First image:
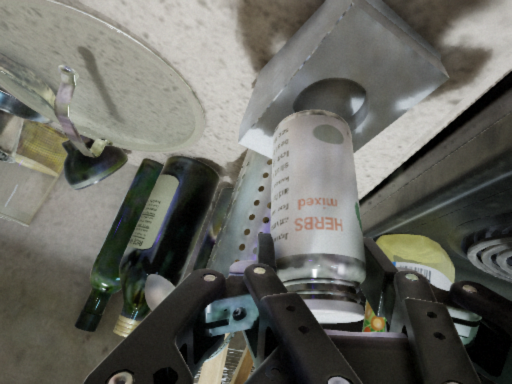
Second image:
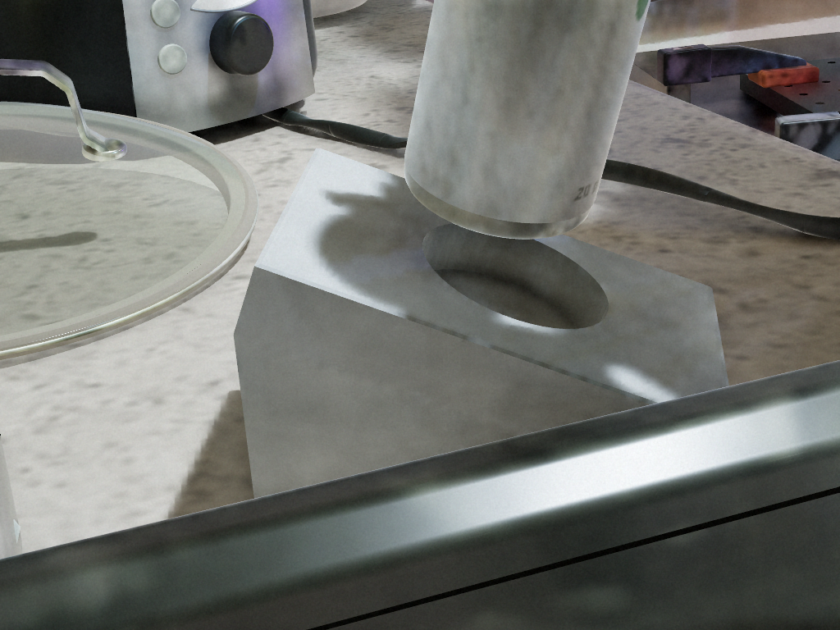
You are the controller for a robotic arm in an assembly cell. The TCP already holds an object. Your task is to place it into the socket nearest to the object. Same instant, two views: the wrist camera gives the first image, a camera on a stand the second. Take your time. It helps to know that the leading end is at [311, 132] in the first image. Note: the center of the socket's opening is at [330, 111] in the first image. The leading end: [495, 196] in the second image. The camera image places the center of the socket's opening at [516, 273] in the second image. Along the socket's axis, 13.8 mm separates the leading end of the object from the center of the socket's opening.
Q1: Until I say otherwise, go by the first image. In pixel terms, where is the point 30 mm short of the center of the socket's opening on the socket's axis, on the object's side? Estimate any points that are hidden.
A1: [335, 146]

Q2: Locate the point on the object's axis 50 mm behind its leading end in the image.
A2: [314, 207]

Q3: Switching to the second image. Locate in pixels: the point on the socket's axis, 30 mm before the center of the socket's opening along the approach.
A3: [561, 162]

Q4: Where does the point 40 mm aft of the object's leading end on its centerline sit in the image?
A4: [532, 39]

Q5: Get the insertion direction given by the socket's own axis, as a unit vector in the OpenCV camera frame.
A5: [-0.31, 0.83, 0.46]

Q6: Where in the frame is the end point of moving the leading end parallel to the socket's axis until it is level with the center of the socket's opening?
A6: [475, 246]

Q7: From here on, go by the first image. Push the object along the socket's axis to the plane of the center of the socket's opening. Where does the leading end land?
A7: [309, 117]

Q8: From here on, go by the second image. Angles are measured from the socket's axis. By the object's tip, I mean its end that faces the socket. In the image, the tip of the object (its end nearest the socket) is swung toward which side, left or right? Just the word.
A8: right

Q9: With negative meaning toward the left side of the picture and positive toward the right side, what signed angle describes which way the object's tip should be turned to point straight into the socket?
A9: -7°

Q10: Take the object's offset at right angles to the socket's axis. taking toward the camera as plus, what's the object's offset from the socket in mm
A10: -6 mm

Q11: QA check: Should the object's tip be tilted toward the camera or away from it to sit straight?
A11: The tip should be tilted 5° toward the camera.

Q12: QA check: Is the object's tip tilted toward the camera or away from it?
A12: The tip is tilted 5° away from the camera.

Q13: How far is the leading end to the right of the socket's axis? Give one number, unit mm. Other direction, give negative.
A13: -11

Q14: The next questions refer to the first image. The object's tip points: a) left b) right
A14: b

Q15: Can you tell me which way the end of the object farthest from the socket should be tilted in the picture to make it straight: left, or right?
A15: Right
